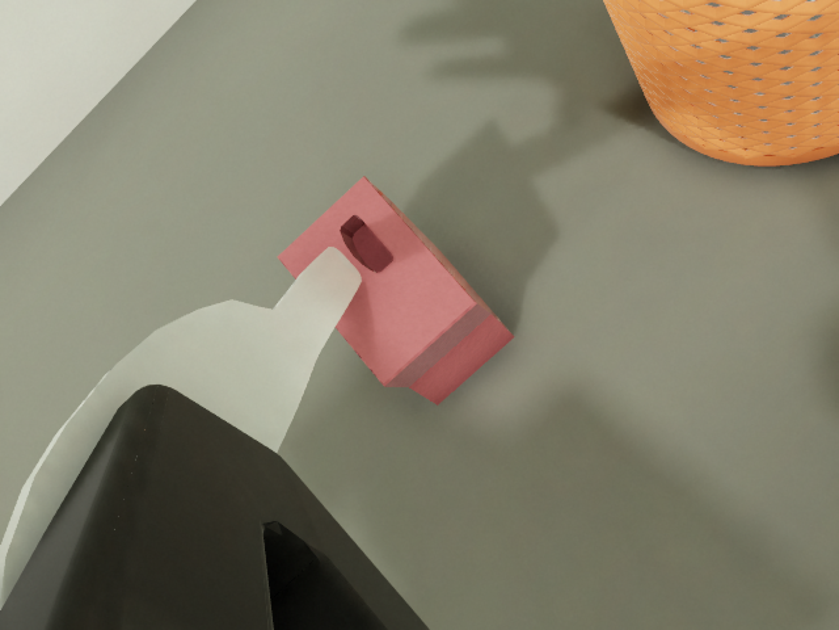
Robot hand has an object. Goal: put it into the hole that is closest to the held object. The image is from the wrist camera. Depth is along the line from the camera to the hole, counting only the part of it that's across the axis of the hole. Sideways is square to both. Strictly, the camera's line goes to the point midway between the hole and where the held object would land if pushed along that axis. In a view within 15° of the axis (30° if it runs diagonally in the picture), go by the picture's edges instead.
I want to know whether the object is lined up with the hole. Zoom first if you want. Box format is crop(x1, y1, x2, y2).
crop(250, 160, 430, 340)
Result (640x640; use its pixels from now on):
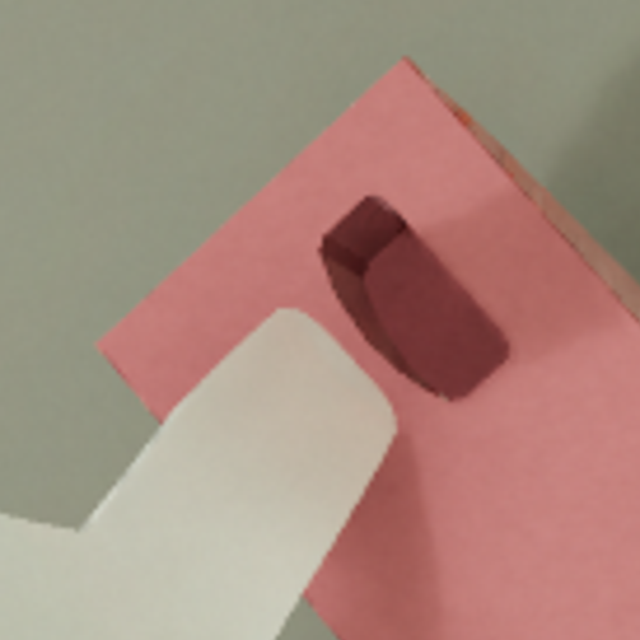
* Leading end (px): [337, 367]
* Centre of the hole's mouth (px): [406, 304]
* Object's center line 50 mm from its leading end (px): [256, 476]
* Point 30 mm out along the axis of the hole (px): [268, 217]
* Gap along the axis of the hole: 6 mm
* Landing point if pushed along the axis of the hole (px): [363, 381]
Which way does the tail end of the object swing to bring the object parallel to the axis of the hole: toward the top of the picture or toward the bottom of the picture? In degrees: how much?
Up, 7°
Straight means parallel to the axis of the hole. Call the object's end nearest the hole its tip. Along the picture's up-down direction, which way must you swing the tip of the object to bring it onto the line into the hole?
Downward
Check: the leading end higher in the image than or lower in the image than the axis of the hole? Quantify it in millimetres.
Lower, 6 mm
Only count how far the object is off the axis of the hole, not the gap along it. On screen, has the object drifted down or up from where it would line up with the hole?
Down
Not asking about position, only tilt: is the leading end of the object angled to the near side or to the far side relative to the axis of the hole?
Far side
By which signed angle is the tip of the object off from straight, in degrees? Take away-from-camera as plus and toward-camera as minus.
+19°
